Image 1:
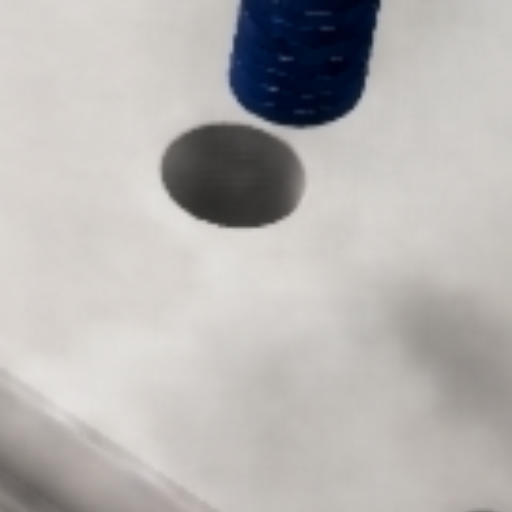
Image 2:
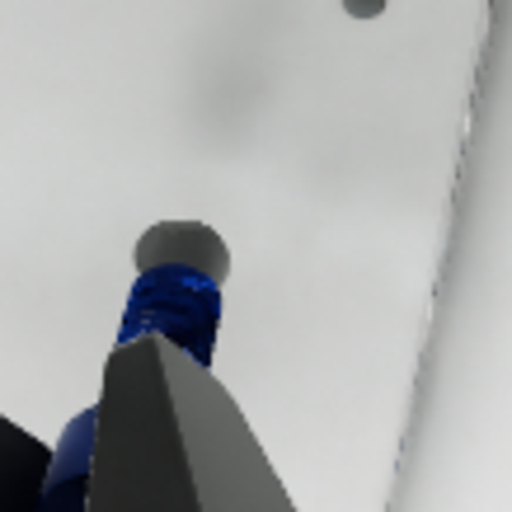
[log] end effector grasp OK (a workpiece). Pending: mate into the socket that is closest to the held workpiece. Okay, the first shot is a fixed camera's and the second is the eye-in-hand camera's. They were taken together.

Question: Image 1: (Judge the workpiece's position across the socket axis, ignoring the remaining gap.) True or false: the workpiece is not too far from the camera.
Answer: True
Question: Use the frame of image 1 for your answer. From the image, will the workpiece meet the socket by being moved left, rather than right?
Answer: Yes
